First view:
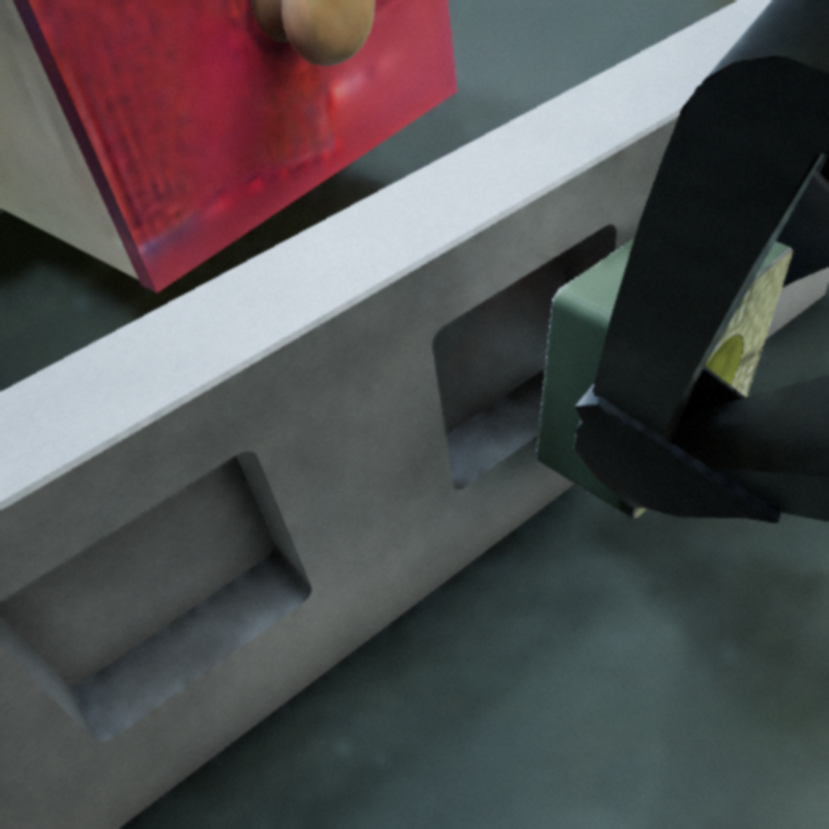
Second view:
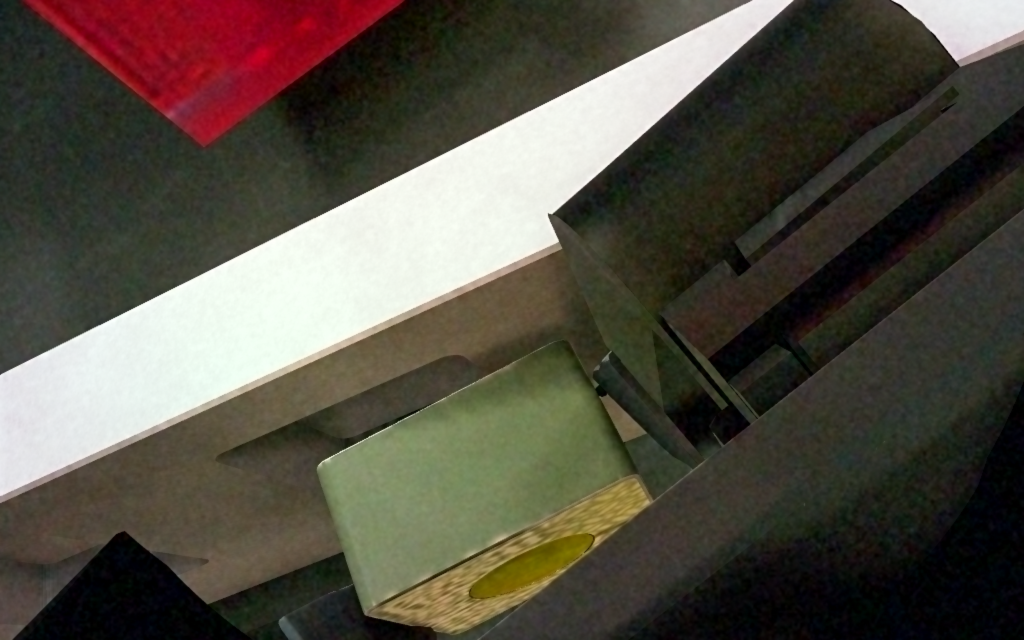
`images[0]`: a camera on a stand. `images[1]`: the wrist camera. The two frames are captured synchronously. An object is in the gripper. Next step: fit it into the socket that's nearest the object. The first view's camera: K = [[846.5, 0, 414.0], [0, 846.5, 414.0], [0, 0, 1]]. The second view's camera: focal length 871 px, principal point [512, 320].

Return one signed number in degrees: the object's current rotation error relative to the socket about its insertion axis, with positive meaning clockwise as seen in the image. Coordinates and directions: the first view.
8
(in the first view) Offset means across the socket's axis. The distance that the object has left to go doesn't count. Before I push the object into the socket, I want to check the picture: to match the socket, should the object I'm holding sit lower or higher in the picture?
lower
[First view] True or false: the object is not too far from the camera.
False
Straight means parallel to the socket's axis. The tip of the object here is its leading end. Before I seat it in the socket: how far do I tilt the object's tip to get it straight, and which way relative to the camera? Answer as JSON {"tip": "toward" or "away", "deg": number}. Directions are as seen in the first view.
{"tip": "away", "deg": 6}
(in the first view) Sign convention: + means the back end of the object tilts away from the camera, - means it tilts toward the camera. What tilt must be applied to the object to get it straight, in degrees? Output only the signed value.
-6
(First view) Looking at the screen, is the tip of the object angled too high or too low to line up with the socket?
Too low
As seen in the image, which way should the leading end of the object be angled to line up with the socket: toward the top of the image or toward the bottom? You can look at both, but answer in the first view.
top
